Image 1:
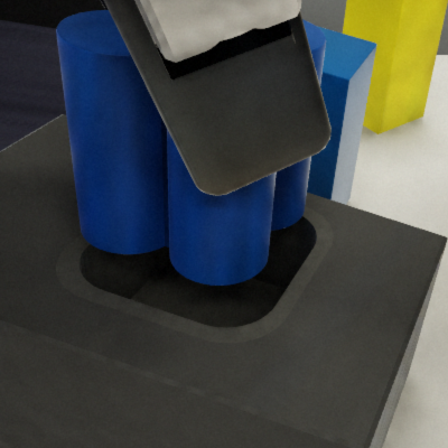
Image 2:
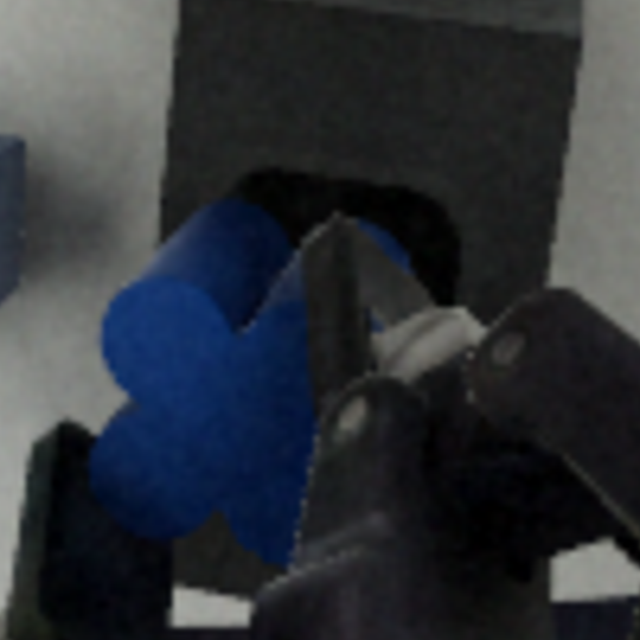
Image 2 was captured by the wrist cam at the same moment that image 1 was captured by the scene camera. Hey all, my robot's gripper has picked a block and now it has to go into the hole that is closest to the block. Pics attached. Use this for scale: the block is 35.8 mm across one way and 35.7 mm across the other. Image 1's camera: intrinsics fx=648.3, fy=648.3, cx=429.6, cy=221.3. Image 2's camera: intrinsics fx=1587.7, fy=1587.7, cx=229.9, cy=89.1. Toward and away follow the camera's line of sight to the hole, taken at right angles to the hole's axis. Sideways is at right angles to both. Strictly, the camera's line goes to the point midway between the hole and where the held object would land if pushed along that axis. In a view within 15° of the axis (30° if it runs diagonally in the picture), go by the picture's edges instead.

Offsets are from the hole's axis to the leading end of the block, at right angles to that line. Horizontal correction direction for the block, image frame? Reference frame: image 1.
right

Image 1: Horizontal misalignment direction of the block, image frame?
left

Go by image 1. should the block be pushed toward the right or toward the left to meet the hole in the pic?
toward the right

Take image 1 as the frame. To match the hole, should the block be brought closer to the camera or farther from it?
Closer

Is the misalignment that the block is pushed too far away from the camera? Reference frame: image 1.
Yes
